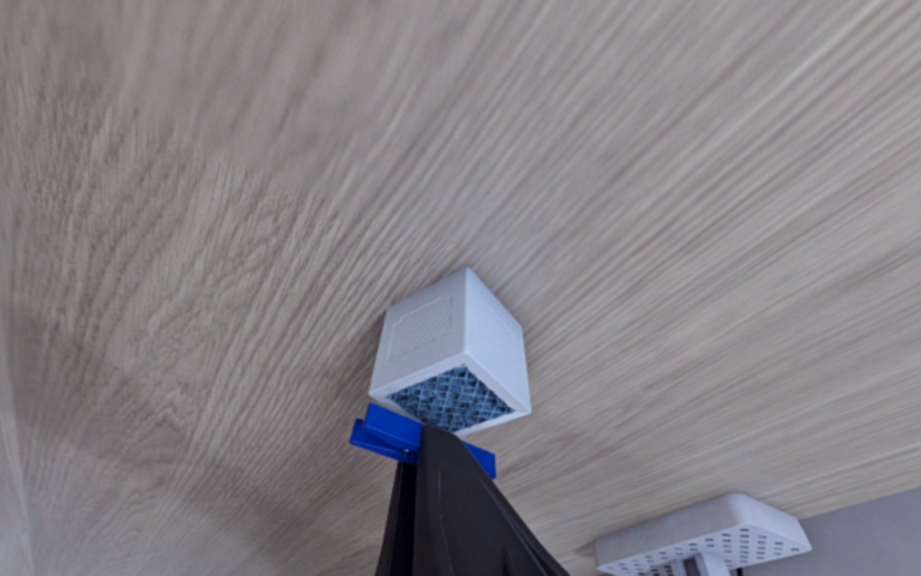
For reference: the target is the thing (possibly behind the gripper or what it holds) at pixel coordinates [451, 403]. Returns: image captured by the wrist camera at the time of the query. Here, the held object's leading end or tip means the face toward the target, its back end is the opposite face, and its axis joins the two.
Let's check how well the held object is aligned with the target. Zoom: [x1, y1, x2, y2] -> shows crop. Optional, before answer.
[250, 160, 640, 550]
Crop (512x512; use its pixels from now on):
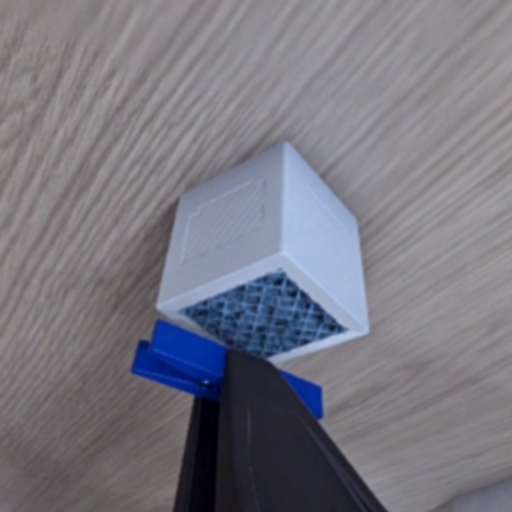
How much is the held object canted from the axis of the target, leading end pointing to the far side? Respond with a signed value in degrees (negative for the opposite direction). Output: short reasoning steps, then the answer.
If it were straight, the held object would be seen about 62° from end-on
It's seen about 58° from end-on
Its back end leans 62 - 58 = 4° to the near side, so its leading end points to the far side
Answer: +4
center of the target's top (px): (264,320)
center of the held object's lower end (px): (235,362)
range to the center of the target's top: 14.0 cm
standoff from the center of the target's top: 11.6 mm
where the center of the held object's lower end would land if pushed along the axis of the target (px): (239,319)
